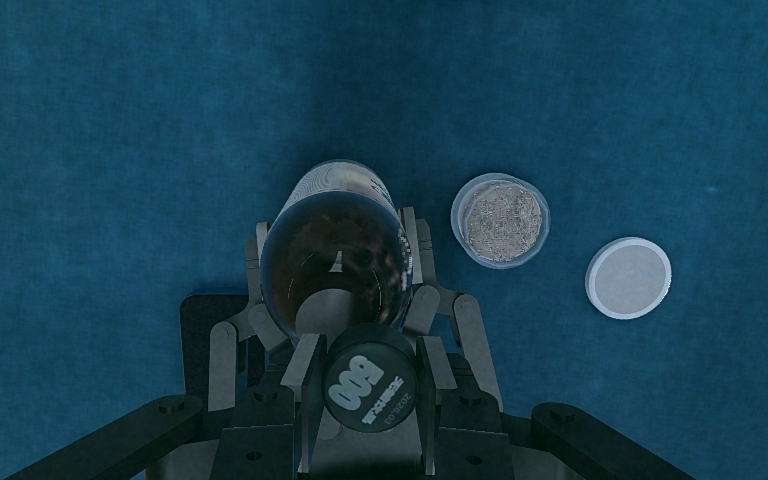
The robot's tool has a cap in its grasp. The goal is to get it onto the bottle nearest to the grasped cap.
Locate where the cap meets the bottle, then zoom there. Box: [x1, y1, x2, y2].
[260, 230, 510, 480]
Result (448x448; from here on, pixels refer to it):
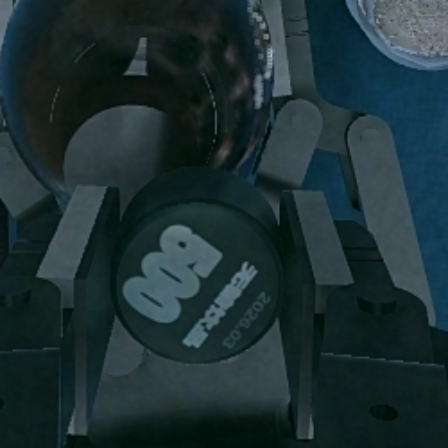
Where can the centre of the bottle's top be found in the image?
(131, 169)
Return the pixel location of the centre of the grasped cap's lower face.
(199, 242)
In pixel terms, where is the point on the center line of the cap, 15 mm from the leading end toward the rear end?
(197, 284)
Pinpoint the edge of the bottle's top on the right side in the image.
(200, 167)
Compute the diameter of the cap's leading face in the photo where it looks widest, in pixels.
163 px
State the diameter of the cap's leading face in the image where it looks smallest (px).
151 px
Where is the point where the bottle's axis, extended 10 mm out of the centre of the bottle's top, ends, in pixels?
(130, 193)
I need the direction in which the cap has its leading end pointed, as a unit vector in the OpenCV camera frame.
[-0.01, -0.19, 0.98]
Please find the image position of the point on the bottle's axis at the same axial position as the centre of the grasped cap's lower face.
(130, 189)
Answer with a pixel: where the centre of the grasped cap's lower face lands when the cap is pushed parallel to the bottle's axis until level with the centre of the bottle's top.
(197, 220)
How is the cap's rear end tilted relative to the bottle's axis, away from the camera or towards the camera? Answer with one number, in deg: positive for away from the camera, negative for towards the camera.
-3
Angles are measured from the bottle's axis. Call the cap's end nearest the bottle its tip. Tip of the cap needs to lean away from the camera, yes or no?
No
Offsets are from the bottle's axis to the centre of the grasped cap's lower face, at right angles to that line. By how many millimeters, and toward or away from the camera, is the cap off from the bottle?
10.3 mm away from the camera.
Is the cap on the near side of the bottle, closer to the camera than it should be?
No
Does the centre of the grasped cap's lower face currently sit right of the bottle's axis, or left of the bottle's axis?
right
